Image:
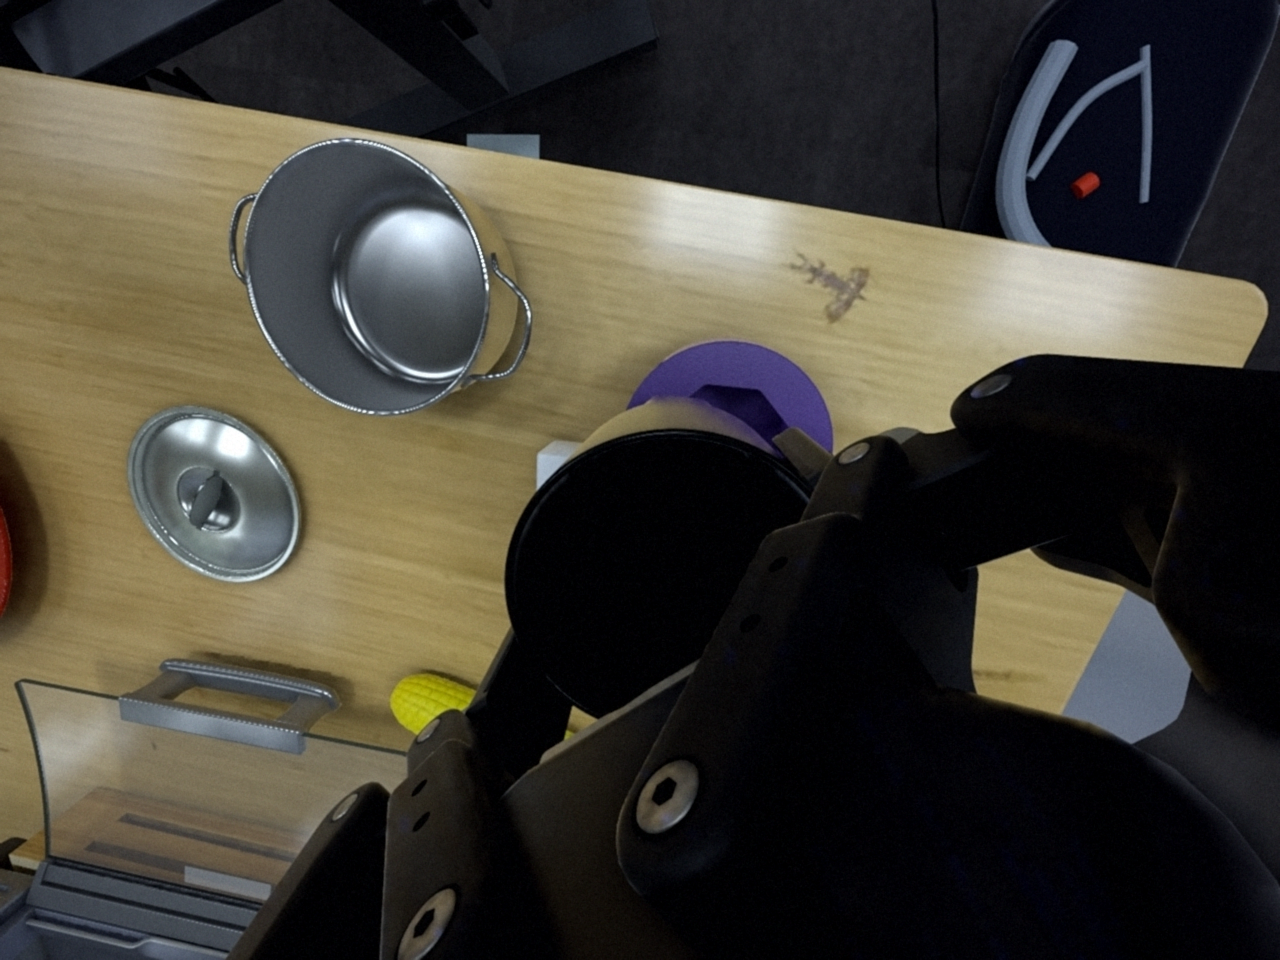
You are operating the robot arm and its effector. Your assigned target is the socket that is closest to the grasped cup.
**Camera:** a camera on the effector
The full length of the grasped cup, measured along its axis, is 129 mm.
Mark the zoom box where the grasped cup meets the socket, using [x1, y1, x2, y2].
[500, 260, 900, 660]
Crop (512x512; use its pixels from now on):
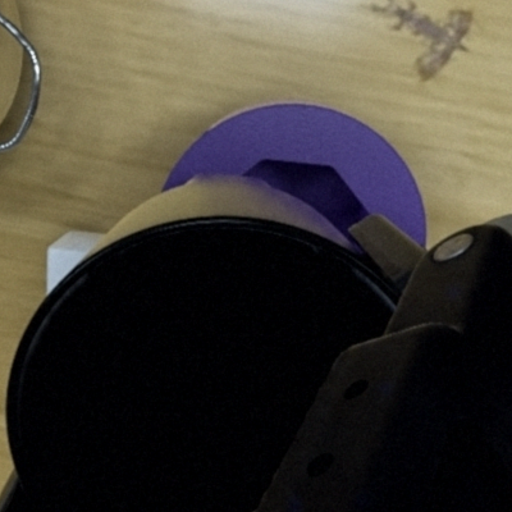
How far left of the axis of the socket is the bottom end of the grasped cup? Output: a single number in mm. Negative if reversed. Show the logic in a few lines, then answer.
Leading end at (222, 246), socket at (286, 243)
Gap along the axis ≈ 19.9 mm
Pushed straight in, it lands at (226, 233)
Its miss has a component of 60.0 px left
Scale that way ≈ 2.69 px/mm
Offset = 60.0 / 2.69 = 22.3 mm
Answer: 22.3
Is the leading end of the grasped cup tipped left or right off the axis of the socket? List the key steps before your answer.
Leading end at (222, 246)
50 mm back along its center line: (222, 290)
If it were straight, that would be at (210, 290)
The difference has a component of 12.0 px right
At about 3.58 px/mm, that's 12.0 / 3.58 = 3.4 mm
Its tail end leans asin(3.4 / 50) = 4° that way, so its leading end points left
Answer: left
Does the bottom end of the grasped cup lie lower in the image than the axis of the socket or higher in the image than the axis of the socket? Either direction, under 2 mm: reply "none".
higher
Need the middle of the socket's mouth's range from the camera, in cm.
26.2 cm
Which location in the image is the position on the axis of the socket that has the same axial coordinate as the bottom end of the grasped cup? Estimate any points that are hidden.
(287, 256)
